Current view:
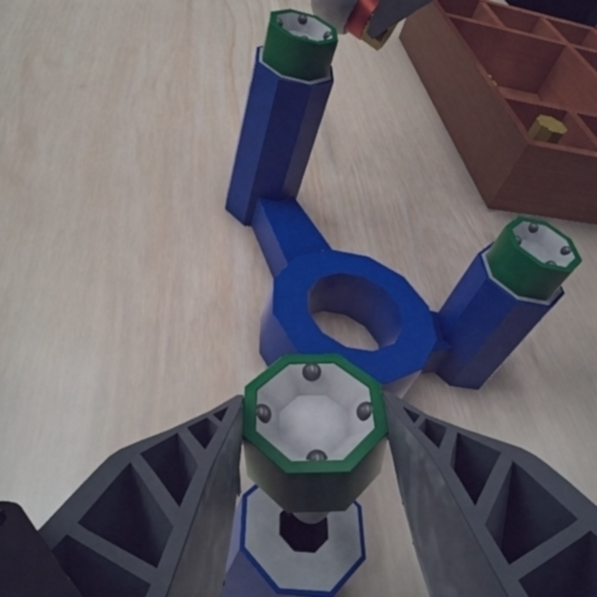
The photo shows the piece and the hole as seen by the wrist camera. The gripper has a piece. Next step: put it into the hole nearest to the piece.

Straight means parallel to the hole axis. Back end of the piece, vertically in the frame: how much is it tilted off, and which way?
3.2°, up

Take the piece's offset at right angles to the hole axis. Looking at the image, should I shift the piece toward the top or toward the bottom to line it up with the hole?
Shift it toward the bottom of the image.

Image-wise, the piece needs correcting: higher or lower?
Lower

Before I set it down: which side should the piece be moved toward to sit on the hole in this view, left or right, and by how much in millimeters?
Right, 1 millimeter

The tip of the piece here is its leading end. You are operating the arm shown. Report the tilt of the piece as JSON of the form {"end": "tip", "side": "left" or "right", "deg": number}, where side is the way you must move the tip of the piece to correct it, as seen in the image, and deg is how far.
{"end": "tip", "side": "left", "deg": 14.5}

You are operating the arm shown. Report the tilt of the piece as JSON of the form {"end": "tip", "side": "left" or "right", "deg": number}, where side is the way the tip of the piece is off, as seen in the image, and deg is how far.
{"end": "tip", "side": "right", "deg": 14.5}
